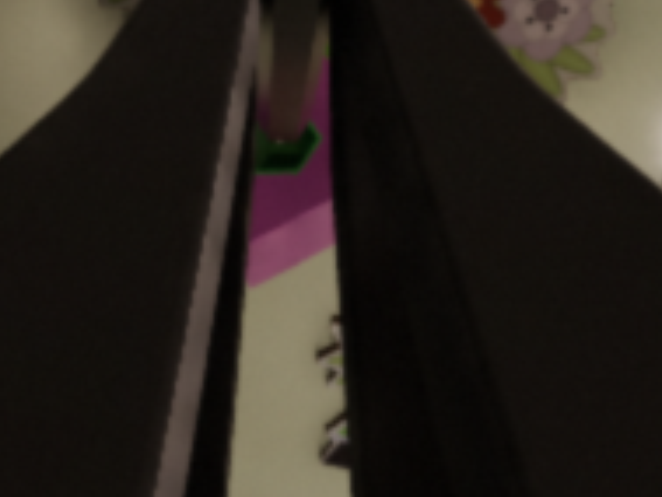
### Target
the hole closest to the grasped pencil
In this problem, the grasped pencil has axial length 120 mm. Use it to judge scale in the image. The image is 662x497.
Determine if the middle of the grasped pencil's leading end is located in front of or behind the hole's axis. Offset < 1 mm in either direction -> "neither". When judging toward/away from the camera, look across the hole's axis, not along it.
neither
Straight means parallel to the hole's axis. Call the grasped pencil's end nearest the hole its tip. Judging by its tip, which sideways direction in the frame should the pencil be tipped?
Right
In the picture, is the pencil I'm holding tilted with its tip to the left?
Yes
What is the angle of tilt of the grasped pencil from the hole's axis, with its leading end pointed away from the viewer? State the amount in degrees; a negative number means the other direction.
9
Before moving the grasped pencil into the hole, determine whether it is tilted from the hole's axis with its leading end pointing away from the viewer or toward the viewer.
Away
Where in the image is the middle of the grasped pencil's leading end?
(280, 139)
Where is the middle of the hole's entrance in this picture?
(278, 139)
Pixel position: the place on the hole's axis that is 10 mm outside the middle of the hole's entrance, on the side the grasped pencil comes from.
(274, 117)
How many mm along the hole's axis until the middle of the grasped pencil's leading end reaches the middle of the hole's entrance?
1.0 mm
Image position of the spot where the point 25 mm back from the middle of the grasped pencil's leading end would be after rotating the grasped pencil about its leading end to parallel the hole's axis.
(270, 76)
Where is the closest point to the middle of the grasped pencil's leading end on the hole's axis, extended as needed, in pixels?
(277, 137)
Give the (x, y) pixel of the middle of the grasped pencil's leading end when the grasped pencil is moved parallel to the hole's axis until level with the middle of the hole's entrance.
(281, 141)
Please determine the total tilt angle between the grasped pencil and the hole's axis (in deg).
9 deg
